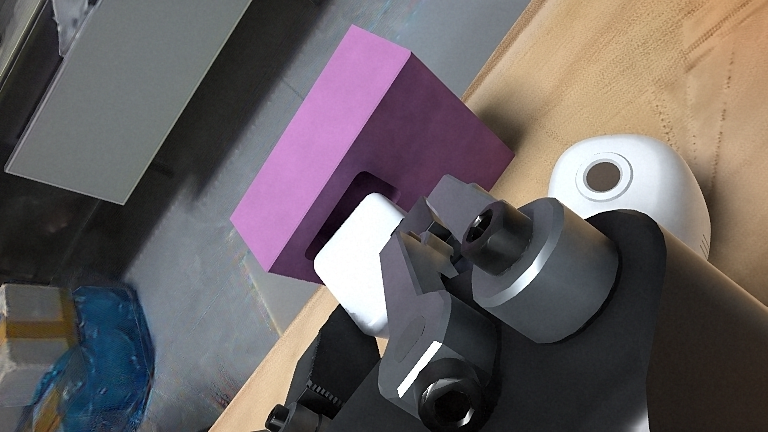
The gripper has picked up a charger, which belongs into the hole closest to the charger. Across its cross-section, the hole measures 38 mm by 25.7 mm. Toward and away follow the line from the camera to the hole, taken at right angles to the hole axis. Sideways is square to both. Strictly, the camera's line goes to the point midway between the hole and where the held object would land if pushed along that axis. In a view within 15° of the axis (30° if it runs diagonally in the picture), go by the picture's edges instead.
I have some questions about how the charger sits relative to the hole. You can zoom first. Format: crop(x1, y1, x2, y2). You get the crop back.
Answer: crop(280, 130, 460, 310)
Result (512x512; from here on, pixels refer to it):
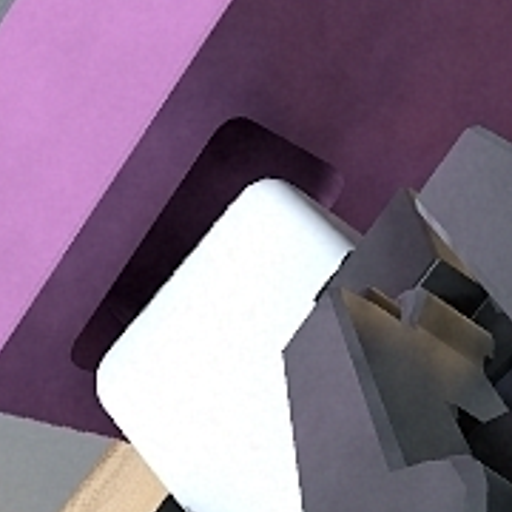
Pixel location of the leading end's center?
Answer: (216, 294)
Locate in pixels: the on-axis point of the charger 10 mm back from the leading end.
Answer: (259, 342)
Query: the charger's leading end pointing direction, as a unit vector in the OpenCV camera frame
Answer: [-0.58, -0.56, 0.60]
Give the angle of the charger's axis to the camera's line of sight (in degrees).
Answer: 53
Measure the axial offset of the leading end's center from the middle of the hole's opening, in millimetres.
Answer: 3.5
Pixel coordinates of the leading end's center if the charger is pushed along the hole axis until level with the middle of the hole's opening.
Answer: (201, 280)
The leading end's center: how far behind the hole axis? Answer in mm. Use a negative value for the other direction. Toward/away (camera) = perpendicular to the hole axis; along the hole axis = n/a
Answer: +0.5
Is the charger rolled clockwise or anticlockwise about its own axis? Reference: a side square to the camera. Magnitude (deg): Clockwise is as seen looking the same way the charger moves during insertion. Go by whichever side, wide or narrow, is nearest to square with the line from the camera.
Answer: 12° anticlockwise
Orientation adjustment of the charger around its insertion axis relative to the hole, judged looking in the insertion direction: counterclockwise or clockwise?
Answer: counterclockwise
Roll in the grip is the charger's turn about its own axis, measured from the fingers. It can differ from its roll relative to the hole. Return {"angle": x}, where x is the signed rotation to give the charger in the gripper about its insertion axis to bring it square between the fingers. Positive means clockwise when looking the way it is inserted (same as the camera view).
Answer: {"angle": -7}
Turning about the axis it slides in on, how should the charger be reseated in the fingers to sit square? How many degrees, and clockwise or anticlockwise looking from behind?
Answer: 7 degrees anticlockwise
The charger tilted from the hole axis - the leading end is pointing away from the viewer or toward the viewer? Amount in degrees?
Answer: 4° toward
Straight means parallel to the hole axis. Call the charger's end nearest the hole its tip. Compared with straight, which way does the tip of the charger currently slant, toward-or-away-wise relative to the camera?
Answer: Toward the camera
